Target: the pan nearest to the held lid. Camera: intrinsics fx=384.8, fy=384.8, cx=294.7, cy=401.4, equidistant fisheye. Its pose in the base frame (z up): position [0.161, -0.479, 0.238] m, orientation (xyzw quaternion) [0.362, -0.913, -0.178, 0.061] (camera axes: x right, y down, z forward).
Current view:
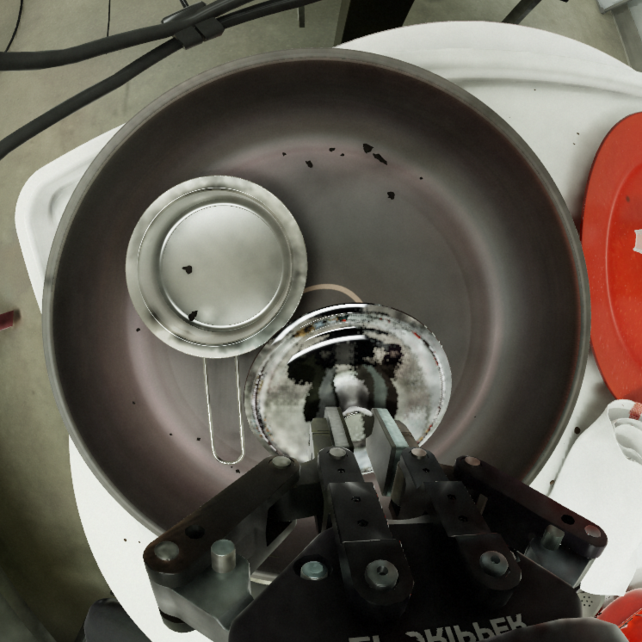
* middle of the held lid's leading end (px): (350, 402)
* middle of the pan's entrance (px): (326, 358)
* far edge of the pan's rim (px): (382, 571)
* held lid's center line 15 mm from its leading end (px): (355, 422)
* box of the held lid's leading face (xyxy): [244, 301, 451, 475]
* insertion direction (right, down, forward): [0.02, -0.37, 0.93]
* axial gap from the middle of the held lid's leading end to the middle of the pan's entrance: 13.7 mm
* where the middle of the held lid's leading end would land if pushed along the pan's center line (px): (347, 391)
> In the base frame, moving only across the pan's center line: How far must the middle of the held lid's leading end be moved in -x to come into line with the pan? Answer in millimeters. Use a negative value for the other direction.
-19.2
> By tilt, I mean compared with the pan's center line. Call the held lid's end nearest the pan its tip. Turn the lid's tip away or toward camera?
away
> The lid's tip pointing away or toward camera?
toward
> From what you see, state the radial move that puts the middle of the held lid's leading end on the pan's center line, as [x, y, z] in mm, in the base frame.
[19.2, -4.8, 0.0]
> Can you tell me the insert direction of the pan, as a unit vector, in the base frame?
[0.00, 0.00, -1.00]
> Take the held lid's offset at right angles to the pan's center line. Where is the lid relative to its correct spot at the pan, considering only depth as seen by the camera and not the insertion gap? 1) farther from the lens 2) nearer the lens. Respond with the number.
1
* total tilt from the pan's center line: 14°
